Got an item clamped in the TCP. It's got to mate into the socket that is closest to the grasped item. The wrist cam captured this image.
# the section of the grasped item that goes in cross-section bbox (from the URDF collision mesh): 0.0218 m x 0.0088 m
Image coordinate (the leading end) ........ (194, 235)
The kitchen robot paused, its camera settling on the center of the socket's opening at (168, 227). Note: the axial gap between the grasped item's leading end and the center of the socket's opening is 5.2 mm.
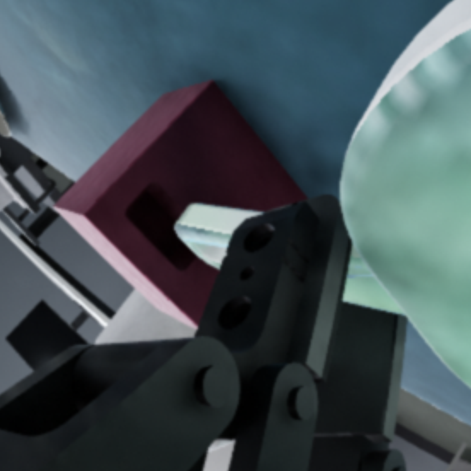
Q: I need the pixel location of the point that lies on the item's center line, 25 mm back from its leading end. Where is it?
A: (250, 246)
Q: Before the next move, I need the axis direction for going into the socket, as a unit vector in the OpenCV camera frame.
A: [-0.49, 0.06, 0.87]
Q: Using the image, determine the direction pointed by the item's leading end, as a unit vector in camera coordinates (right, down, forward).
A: [-0.59, 0.03, 0.81]
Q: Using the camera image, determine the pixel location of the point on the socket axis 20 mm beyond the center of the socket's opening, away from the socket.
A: (200, 234)
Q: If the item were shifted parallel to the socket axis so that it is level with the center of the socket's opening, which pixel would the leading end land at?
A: (186, 233)
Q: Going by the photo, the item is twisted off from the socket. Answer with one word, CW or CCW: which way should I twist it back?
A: CW
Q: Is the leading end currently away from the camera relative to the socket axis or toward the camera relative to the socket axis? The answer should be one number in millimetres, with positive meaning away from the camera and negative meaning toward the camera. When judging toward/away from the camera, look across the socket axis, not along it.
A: 6.5
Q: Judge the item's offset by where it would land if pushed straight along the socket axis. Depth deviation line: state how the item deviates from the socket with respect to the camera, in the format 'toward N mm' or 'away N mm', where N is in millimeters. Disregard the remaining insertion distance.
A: away 6.5 mm
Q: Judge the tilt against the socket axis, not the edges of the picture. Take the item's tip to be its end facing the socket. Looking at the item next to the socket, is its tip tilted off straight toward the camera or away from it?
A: Its tip is tilted off toward the camera.
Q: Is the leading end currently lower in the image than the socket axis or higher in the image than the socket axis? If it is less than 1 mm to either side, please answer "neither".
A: neither
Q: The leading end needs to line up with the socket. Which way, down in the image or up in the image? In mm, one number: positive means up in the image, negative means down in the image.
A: 0.6
